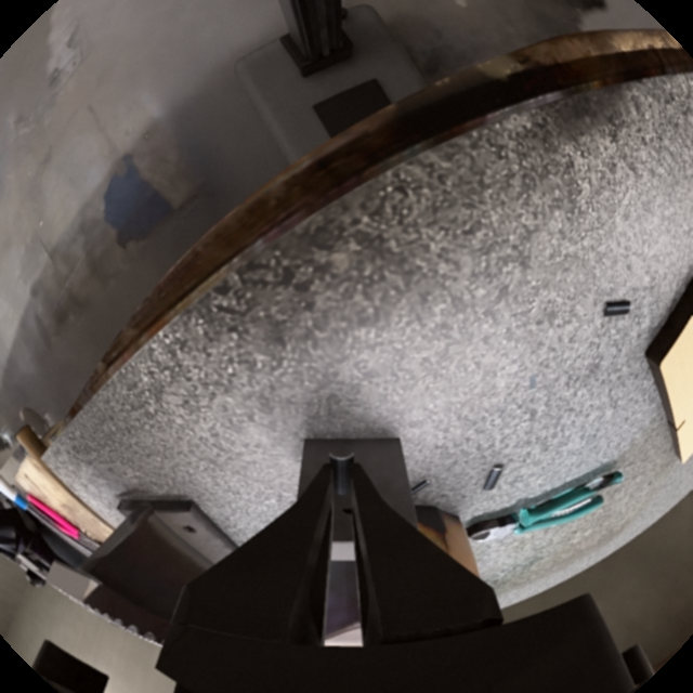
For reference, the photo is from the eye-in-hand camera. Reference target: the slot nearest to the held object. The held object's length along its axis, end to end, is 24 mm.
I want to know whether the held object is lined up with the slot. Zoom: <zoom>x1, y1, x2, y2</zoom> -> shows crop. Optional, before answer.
<zoom>280, 410, 420, 550</zoom>
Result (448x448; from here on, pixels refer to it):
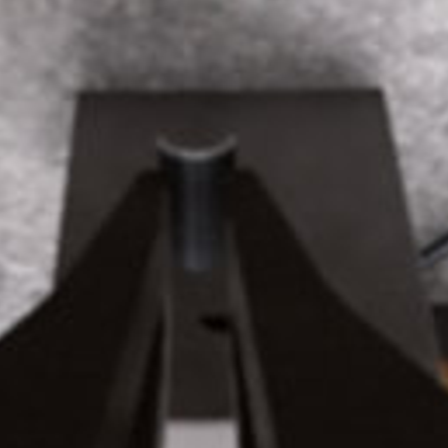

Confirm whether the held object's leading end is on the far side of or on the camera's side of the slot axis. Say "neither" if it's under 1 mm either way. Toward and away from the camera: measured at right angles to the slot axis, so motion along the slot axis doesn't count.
Camera's side

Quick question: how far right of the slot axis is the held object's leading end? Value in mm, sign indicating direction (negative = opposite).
-3.9

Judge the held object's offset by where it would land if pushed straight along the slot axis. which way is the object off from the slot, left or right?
left
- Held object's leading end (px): (200, 262)
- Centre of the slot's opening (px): (228, 324)
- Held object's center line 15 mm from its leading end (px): (198, 193)
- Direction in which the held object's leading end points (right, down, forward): [0.01, 0.86, 0.51]
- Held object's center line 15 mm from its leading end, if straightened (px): (200, 186)
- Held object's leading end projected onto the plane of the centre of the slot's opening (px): (200, 338)
